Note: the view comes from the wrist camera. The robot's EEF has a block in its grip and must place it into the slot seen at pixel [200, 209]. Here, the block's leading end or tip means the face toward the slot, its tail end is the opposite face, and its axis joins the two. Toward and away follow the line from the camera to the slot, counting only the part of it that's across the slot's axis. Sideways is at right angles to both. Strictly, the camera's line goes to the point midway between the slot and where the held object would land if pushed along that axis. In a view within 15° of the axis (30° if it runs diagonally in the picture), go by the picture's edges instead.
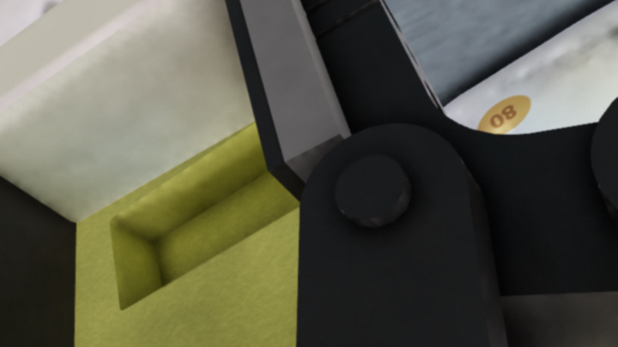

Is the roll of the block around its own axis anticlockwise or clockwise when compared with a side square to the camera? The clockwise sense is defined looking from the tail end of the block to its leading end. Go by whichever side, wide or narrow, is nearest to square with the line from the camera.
clockwise
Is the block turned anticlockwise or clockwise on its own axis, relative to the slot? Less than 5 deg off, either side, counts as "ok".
ok
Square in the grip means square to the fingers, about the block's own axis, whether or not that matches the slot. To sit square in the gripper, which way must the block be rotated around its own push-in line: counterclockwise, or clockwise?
It must be rotated clockwise, by 2 degrees.
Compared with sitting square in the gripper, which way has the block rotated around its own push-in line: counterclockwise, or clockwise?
It has rotated counterclockwise, by 2 degrees.
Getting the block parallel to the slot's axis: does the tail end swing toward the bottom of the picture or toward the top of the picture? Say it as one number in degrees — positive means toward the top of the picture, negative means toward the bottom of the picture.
-6
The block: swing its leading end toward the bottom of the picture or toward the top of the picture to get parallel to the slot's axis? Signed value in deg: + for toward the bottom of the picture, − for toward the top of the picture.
-6
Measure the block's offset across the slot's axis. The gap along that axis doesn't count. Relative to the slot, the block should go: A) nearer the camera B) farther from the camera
B
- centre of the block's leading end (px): [183, 127]
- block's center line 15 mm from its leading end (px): [119, 69]
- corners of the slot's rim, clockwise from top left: [109, 219], [283, 103], [318, 195], [120, 312]
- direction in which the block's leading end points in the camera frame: [0.58, 0.53, 0.62]
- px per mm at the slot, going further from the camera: 3.6
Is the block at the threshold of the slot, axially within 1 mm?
no
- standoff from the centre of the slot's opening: 29.0 mm
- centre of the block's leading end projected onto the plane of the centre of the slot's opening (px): [287, 200]
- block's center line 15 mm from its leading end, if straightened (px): [113, 78]
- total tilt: 6 deg
